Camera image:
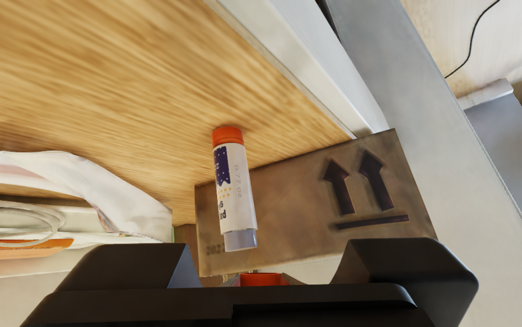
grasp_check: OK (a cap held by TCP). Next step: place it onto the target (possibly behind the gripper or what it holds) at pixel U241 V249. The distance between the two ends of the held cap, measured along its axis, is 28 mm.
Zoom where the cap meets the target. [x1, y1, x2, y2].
[200, 207, 320, 327]
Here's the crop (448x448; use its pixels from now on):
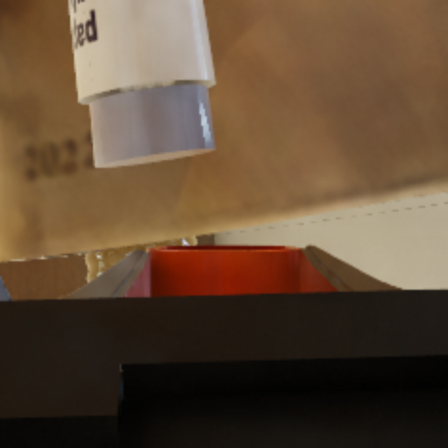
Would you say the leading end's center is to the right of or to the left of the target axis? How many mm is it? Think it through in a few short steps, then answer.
Leading end at (224, 247), target at (155, 158)
Gap along the axis ≈ 16.2 mm
Pushed straight on, it lands at (212, 148)
Its miss has a component of 57.2 px right
Scale that way ≈ 5.59 px/mm
Offset = 57.2 / 5.59 = 10.2 mm
Answer: 10.2 mm right
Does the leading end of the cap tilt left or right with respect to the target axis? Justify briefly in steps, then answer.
Leading end at (224, 247)
10 mm back along its center line: (224, 313)
If it were straight, that would be at (233, 312)
The difference has a component of 8.5 px left
At about 5.98 px/mm, that's 8.5 / 5.98 = 1.4 mm
Its tail end leans asin(1.4 / 10) = 8° that way, so its leading end points right
Answer: right
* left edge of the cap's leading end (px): (146, 247)
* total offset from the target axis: 10.6 mm
